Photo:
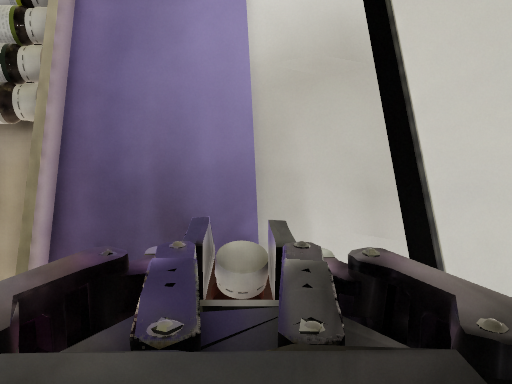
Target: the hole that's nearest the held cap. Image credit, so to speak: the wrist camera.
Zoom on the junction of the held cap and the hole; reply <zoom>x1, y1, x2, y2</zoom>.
<zoom>180, 240, 300, 360</zoom>
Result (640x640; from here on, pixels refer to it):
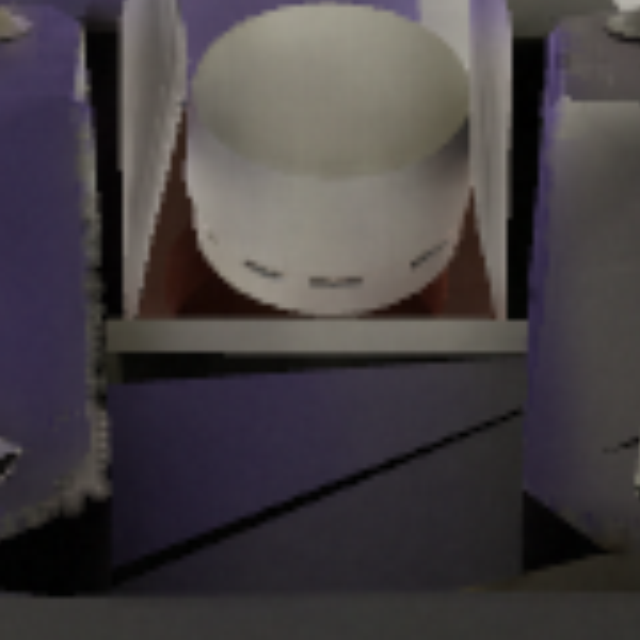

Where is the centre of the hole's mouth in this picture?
(306,275)

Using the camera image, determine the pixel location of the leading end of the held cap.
(328,221)

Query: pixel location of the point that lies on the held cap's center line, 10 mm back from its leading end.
(331,121)

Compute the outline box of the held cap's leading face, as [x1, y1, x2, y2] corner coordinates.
[195, 135, 460, 316]

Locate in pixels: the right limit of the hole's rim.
(448,278)

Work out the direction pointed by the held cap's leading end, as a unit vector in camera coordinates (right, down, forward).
[-0.04, 0.86, 0.51]

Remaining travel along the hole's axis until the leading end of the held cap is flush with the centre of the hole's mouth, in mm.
9.2 mm

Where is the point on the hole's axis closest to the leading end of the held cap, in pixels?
(308,191)

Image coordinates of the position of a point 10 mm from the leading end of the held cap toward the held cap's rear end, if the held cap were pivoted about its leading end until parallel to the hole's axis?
(330,123)

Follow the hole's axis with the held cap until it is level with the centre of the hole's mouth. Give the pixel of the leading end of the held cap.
(325,306)

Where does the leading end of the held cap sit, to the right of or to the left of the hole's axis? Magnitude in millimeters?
Right, 1.6 mm

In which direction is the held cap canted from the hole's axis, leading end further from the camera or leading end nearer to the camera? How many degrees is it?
Nearer, 1°

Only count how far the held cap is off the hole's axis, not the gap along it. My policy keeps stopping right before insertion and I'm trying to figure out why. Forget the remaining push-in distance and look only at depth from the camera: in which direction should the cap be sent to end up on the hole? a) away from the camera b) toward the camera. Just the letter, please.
a

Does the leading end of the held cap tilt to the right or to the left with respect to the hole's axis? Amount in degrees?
0°

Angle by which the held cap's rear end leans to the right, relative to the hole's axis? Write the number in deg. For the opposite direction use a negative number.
0

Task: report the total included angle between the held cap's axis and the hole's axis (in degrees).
1°
